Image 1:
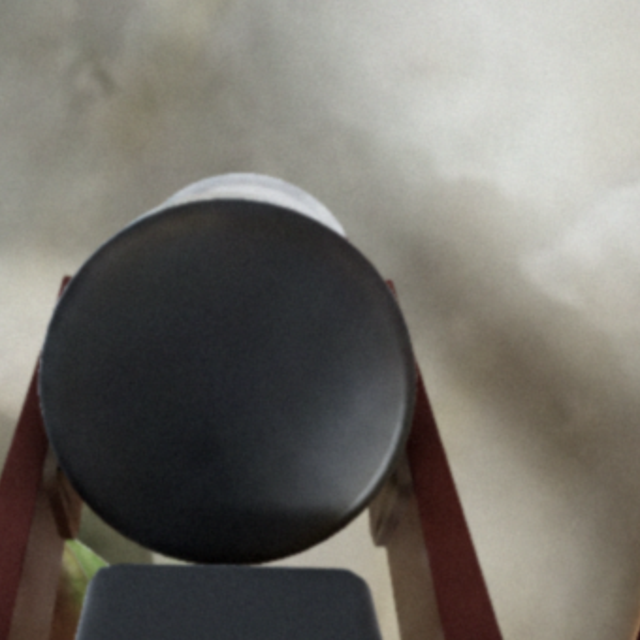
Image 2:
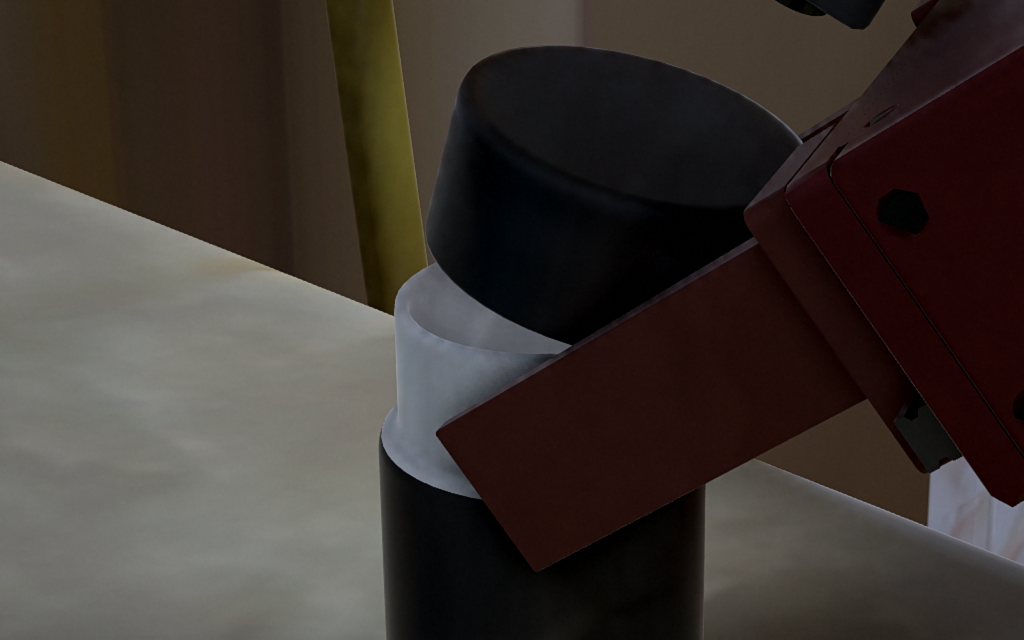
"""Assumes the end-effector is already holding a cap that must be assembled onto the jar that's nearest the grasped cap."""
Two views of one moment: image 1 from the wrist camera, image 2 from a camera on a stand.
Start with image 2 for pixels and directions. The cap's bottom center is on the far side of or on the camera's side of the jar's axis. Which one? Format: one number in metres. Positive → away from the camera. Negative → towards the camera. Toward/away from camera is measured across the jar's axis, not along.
-0.0062
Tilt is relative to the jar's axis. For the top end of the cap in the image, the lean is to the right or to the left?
right
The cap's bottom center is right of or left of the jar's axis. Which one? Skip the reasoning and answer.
Right
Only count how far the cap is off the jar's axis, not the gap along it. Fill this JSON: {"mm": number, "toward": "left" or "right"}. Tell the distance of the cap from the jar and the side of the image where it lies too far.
{"mm": 8.4, "toward": "right"}
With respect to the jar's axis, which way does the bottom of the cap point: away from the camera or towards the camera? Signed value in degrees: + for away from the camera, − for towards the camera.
5
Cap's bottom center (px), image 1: [225, 346]
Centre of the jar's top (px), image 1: [242, 288]
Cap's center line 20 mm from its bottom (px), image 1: [226, 385]
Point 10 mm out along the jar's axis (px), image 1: [243, 283]
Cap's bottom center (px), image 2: [599, 266]
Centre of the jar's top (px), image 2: [540, 297]
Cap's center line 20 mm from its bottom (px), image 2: [635, 140]
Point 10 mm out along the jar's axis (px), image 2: [539, 232]
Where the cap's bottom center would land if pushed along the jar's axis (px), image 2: [599, 314]
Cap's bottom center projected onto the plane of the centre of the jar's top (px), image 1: [224, 346]
